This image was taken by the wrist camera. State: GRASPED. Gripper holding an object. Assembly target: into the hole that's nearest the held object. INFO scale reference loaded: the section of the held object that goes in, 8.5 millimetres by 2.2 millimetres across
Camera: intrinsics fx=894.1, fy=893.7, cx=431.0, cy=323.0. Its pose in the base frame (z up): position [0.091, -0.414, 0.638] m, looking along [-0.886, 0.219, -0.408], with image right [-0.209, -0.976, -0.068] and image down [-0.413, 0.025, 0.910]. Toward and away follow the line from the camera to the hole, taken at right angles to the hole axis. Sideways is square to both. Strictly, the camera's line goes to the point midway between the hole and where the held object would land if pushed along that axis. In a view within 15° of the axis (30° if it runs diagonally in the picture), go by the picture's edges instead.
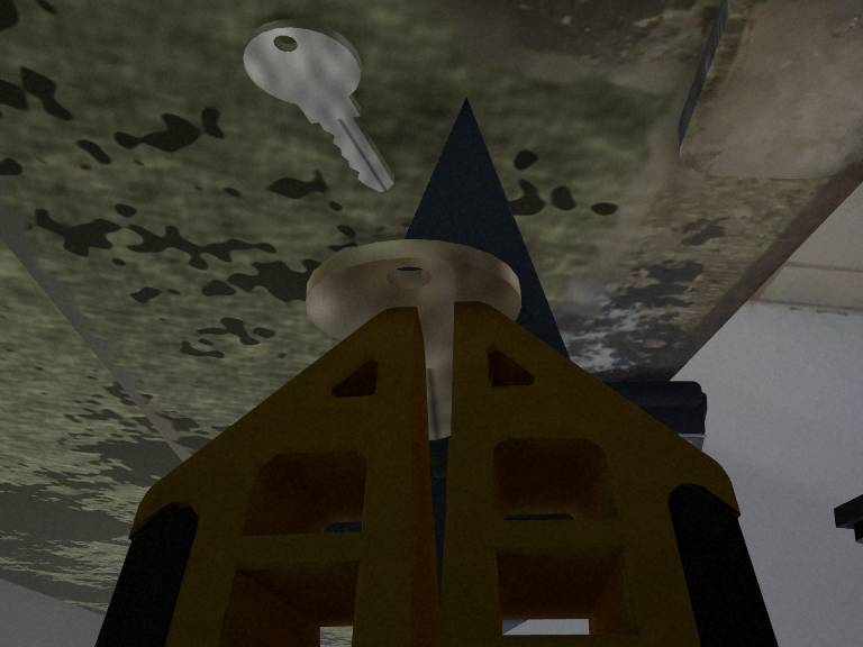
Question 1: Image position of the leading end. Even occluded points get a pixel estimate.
[433, 433]

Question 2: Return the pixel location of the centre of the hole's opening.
[453, 467]

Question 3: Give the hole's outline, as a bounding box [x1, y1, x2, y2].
[425, 456, 481, 478]

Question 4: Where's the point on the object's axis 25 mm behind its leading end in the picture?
[425, 378]

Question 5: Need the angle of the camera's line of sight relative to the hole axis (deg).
17.5

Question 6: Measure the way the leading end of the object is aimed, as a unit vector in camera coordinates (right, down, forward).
[0.05, 0.43, 0.90]

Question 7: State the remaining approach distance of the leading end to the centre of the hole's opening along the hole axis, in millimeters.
18.3 mm

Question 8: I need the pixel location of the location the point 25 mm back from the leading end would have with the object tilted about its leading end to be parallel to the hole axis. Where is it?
[405, 380]

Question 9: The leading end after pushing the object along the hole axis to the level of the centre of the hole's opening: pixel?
[450, 463]

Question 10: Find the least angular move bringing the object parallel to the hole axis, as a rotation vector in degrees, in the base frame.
[0, -1, 7]

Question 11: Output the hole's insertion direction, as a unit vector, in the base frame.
[-1.00, 0.05, 0.00]

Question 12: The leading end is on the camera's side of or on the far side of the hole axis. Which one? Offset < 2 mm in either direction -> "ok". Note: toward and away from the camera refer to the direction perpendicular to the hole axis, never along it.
ok

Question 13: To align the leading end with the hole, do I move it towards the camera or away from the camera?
towards

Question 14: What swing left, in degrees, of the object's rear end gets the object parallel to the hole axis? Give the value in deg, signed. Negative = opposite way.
+6.1

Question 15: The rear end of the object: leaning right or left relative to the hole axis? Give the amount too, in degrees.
6.1° right

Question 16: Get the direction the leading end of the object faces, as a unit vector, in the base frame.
[-0.99, 0.16, 0.02]

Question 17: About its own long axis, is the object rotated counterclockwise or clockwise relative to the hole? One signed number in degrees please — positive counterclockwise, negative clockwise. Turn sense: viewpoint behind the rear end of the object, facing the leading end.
+3.2

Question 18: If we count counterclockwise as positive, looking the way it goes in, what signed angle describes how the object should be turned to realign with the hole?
-3.2°

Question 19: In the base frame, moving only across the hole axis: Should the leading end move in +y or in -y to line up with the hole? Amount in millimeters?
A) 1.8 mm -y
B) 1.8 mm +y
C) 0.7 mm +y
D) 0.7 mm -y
D
